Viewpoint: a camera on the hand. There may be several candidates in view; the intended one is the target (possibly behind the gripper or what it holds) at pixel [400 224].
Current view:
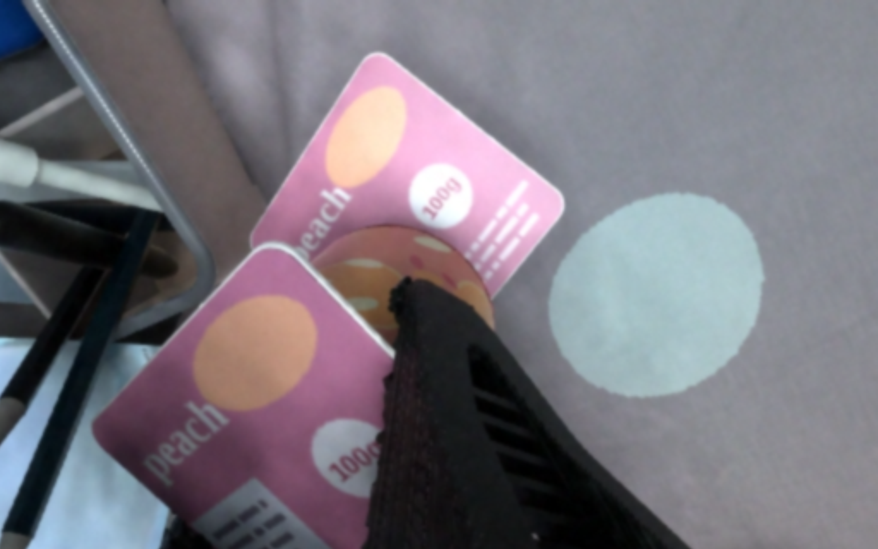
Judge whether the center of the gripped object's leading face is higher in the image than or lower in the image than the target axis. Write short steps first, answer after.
Leading end at (401,313), target at (400,224)
Gap along the axis ≈ 12.3 mm
Pushed straight on, it lands at (407,301)
Its miss has a component of 76.7 px down in the image
Scale that way ≈ 3.72 px/mm
Offset = 76.7 / 3.72 = 20.6 mm
Answer: Lower

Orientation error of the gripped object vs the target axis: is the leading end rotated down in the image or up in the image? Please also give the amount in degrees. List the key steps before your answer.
Leading end at (401,313)
50 mm back along its center line: (326,427)
If it were straight, that would be at (360,384)
The difference has a component of 47.2 px down in the image
At about 4.94 px/mm, that's 47.2 / 4.94 = 9.6 mm
Its tail end leans asin(9.6 / 50) = 11° that way, so its leading end points up in the image
Answer: 11 degrees up

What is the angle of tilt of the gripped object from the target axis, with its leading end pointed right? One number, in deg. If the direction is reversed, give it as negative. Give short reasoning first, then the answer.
Leading end at (401,313)
50 mm back along its center line: (326,427)
If it were straight, that would be at (360,384)
The difference has a component of 36.9 px left
At about 5.24 px/mm, that's 36.9 / 5.24 = 7.0 mm
Its tail end leans asin(7.0 / 50) = 8° that way, so its leading end points right
Answer: 8
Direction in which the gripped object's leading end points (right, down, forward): [0.27, -0.47, 0.84]
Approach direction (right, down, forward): [0.13, -0.30, 0.94]
